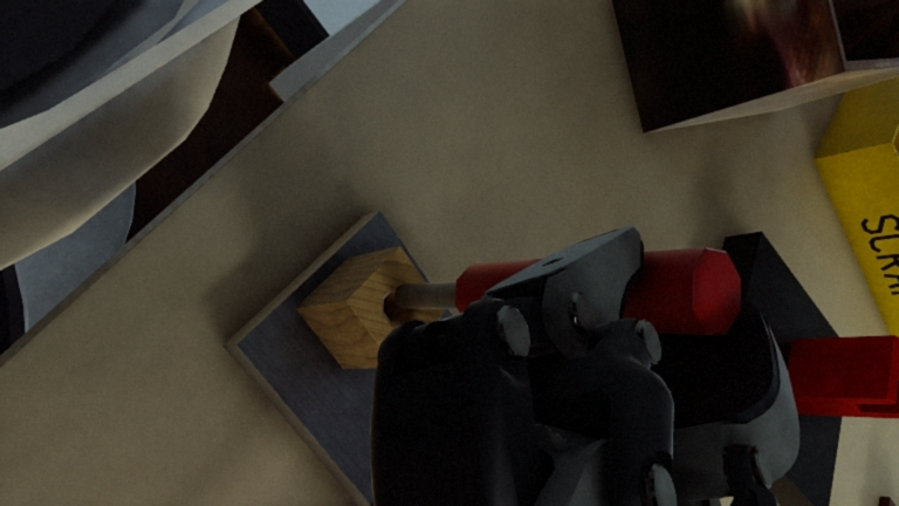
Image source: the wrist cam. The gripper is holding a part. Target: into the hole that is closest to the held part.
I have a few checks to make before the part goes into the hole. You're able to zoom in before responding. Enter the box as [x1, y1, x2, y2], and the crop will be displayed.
[360, 230, 480, 350]
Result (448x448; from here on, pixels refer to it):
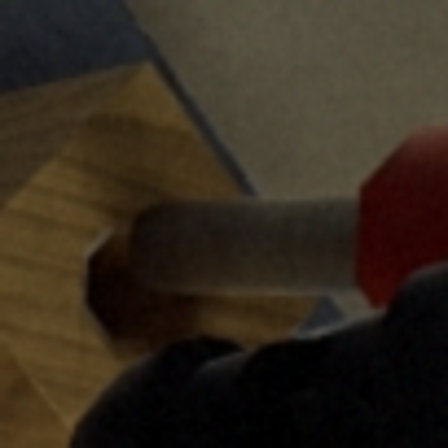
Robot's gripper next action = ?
Tilt the part's rear end 4 degrees toward the top of the picture and 4 degrees away from the viewer, pivoting on its leading end. Move the part 3.2 mm toward the bottom of the picture and 2.1 mm toward the viewer. Then push it straight in.
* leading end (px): (163, 246)
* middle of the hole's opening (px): (143, 284)
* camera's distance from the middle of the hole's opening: 24.4 cm
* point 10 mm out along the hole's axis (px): (209, 276)
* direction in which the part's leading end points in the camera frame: [-0.60, 0.06, 0.80]
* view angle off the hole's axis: 36 degrees
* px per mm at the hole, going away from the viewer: 8.8
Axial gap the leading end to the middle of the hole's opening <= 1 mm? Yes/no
yes
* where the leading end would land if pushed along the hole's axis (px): (157, 247)
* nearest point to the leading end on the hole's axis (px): (149, 283)
